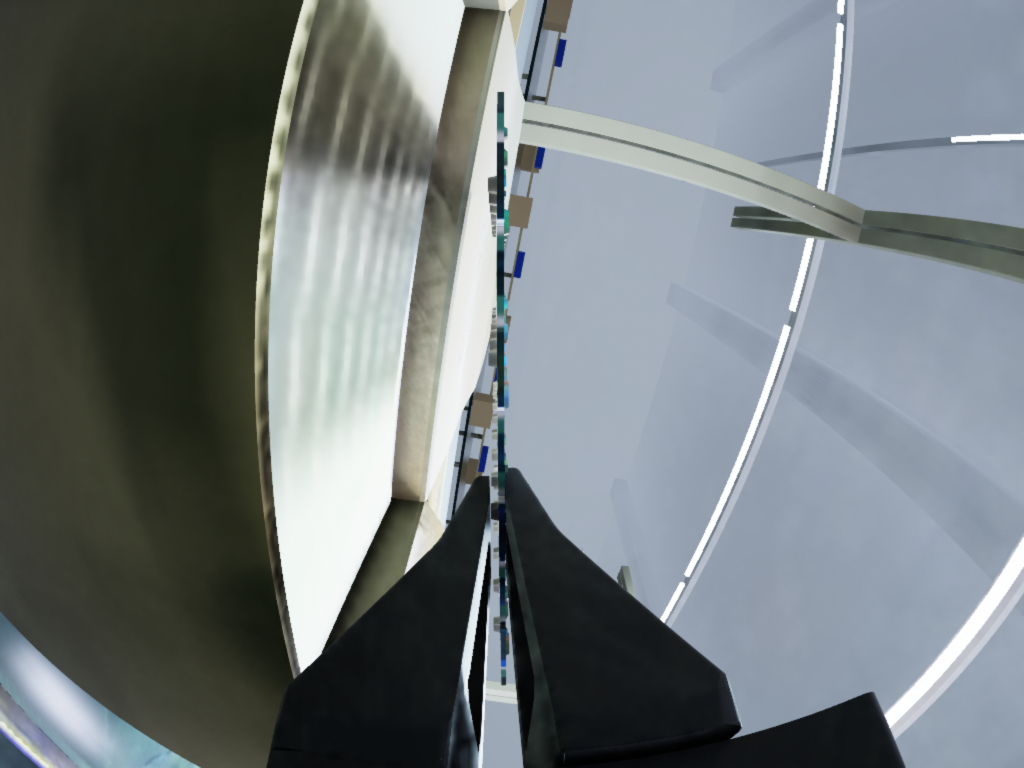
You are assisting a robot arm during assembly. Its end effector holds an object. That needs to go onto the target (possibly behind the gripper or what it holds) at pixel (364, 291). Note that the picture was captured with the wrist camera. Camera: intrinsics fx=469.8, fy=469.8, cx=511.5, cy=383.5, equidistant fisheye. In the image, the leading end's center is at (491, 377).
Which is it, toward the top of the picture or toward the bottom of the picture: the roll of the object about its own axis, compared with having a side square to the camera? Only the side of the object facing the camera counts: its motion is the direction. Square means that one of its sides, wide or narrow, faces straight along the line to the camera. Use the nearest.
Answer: Down
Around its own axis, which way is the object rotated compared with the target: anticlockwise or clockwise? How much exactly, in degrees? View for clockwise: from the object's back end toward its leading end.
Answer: Clockwise, 7°
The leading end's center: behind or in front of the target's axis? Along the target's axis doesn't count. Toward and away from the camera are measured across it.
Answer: Behind
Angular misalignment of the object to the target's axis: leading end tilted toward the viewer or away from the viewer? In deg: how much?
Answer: Toward, 1°
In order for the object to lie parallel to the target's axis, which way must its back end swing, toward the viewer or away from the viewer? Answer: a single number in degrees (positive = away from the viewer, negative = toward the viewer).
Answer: -1
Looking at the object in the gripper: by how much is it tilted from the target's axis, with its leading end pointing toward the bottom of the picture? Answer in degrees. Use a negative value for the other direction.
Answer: +11
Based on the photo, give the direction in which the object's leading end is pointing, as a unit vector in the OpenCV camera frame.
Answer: [-1.00, 0.01, -0.03]
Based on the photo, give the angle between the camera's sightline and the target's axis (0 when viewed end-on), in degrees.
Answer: 72°
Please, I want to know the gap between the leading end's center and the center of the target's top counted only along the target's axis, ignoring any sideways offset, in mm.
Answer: 45.4 mm
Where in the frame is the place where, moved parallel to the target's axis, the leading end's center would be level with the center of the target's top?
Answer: (360, 352)
